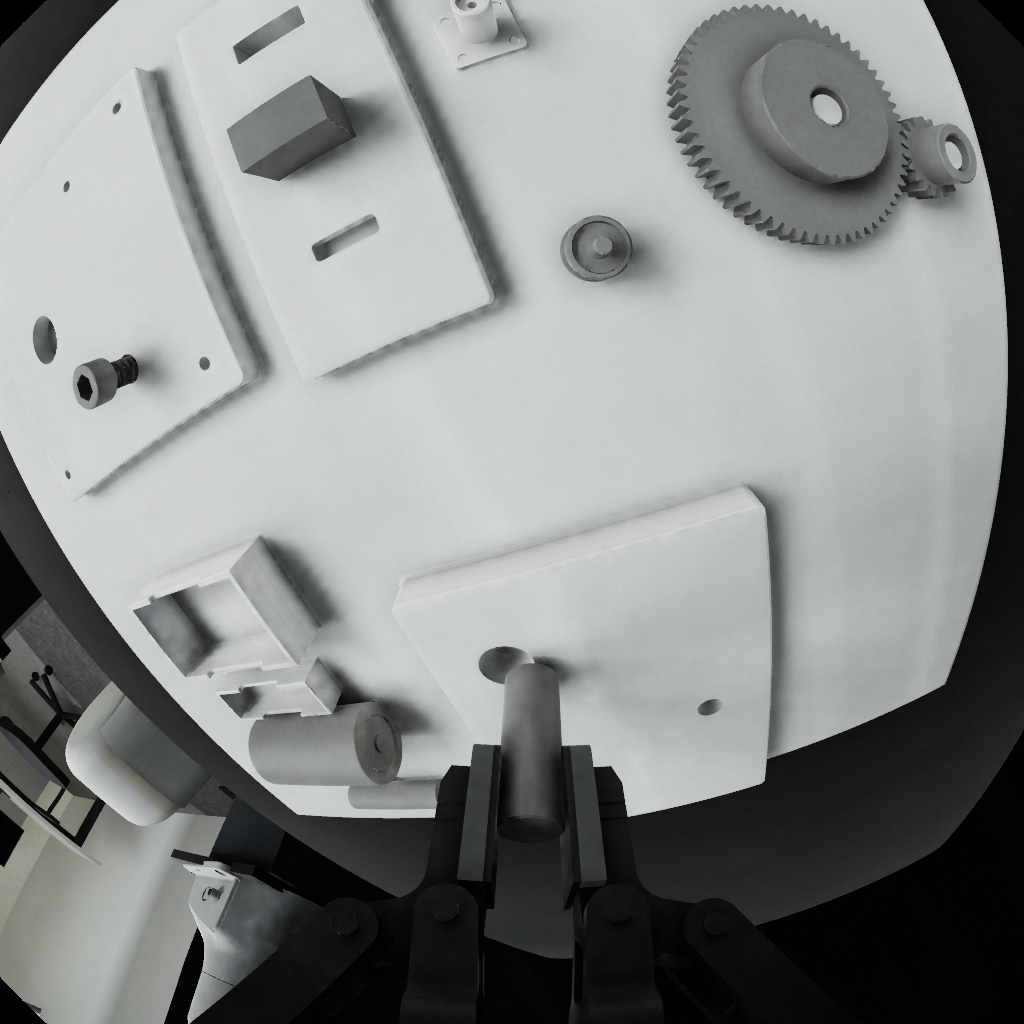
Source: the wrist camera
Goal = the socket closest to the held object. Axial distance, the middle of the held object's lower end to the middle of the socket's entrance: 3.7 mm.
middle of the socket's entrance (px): (506, 666)
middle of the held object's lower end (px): (531, 680)
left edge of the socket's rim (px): (478, 664)
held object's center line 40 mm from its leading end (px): (530, 798)
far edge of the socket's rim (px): (505, 684)
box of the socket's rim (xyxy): [478, 647, 534, 684]
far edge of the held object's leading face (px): (530, 697)
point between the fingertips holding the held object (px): (530, 786)
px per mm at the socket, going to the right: 3.3
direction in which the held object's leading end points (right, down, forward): [0.04, -0.46, 0.89]
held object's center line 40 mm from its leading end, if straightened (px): (526, 799)
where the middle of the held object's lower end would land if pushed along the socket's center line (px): (532, 671)

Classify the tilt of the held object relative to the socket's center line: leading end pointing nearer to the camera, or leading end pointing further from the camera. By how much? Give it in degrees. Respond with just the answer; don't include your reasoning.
further, 1.0 deg

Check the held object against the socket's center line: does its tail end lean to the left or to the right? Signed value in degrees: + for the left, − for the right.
-1.2

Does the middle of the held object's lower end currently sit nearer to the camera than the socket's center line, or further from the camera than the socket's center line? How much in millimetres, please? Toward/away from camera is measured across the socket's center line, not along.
further, 1.5 mm
